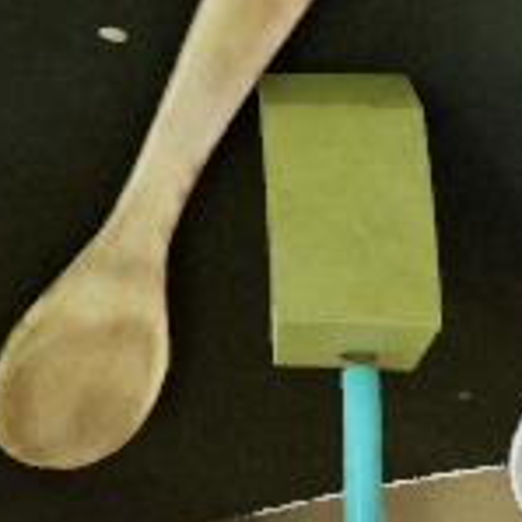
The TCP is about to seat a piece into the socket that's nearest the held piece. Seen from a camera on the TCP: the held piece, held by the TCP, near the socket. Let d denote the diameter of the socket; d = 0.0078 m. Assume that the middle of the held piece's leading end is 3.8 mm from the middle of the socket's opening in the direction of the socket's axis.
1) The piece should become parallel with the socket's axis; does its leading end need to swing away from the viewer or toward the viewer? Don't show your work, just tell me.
Toward
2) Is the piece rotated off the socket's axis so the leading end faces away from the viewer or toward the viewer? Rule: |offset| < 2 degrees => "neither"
Away
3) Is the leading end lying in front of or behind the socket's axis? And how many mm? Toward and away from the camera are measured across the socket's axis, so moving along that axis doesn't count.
Unclear from this view: probably between 5 mm in front and 6 mm behind. A closer look or another angle would help.
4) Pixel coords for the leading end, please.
(360, 369)
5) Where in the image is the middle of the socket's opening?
(359, 356)
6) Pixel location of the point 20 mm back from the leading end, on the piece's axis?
(362, 458)
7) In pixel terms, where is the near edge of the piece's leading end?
(360, 362)
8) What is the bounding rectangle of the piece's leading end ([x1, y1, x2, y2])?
[342, 362, 378, 376]
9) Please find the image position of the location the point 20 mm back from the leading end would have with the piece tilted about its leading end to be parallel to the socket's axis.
(363, 462)
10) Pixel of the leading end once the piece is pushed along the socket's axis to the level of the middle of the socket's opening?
(359, 353)
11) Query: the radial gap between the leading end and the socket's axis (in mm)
2
